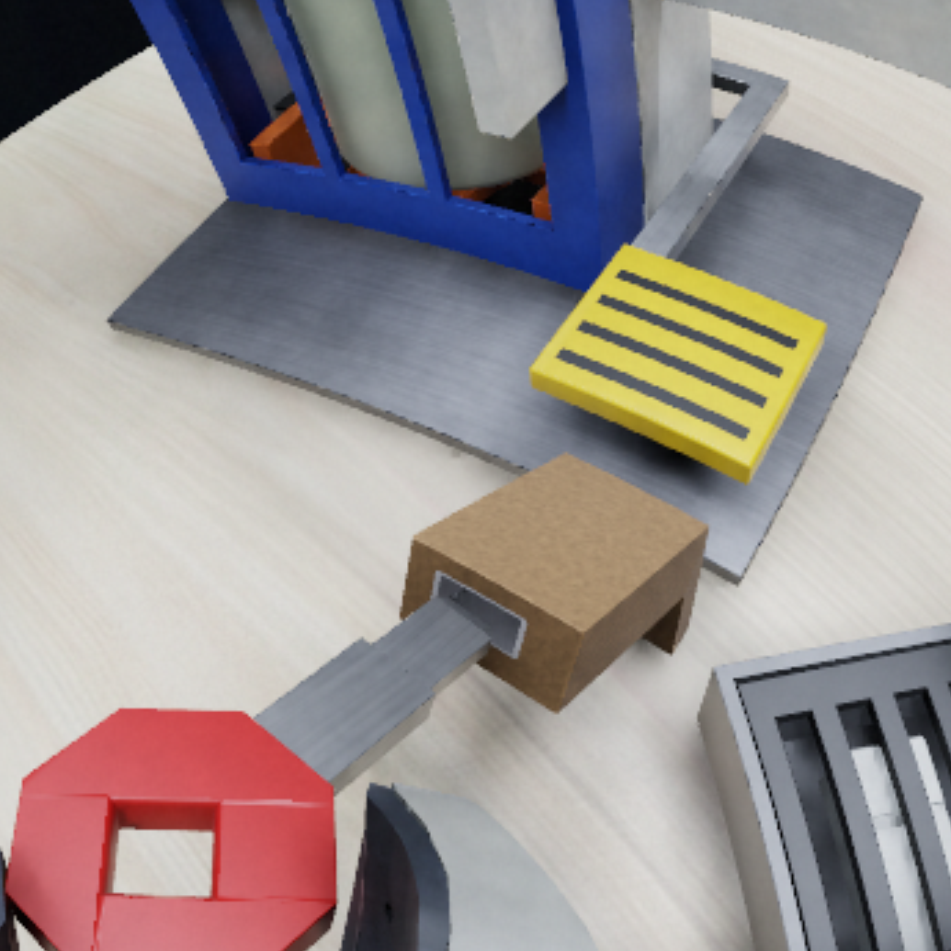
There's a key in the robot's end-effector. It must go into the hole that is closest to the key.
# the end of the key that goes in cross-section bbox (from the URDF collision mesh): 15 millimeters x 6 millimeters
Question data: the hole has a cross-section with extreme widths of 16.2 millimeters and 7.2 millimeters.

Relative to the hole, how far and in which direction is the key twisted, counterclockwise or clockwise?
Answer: It's twisted 7° clockwise.

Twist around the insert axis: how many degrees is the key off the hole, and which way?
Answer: 7°, clockwise

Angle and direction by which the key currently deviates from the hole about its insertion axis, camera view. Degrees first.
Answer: 7° clockwise

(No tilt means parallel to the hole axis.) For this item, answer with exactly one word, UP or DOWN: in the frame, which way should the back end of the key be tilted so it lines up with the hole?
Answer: UP

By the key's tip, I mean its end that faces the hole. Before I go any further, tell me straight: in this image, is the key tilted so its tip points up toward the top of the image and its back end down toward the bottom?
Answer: Yes

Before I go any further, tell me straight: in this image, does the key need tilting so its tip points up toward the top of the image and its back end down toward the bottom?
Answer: No

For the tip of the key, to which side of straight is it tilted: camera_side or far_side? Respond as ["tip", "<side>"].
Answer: ["tip", "camera_side"]
